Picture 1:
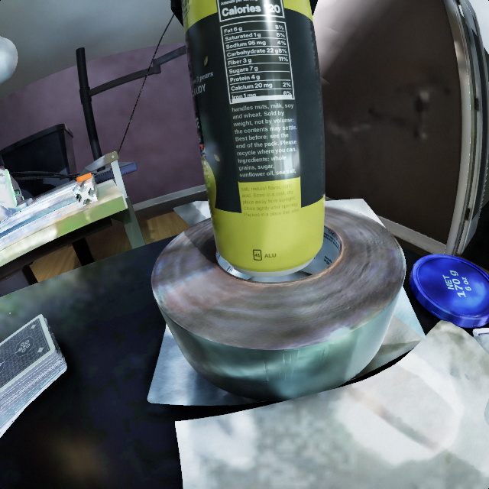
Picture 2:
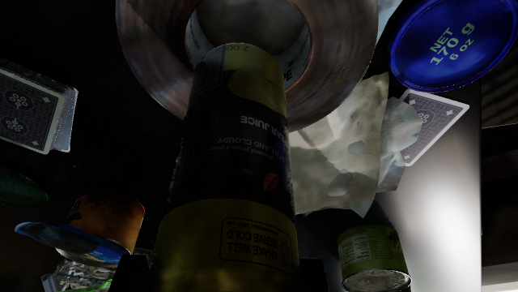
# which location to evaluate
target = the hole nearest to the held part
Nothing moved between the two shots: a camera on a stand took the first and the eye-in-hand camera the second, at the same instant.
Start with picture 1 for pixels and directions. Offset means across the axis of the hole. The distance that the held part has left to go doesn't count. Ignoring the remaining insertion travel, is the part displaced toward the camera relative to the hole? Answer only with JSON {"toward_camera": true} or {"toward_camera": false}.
{"toward_camera": true}

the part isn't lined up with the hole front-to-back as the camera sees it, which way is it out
forward, toward the camera

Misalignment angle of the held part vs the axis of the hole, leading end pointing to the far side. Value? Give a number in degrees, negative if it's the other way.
0

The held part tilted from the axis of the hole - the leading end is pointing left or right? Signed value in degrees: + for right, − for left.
-2
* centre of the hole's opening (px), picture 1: (277, 243)
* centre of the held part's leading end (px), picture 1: (270, 250)
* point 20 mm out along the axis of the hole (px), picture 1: (274, 212)
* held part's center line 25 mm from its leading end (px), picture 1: (267, 206)
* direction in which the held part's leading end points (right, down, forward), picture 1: [0.11, 0.87, 0.48]
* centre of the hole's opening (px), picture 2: (247, 49)
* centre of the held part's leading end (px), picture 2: (239, 76)
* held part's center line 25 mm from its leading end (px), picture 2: (237, 102)
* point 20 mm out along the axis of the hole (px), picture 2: (245, 68)
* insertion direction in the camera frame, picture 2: [0.03, -0.73, 0.68]
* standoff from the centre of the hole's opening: 5.1 mm
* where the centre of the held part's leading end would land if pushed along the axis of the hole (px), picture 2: (240, 72)
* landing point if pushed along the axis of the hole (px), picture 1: (270, 258)

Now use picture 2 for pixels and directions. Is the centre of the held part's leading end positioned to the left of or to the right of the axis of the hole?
left

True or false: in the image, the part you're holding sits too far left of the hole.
True
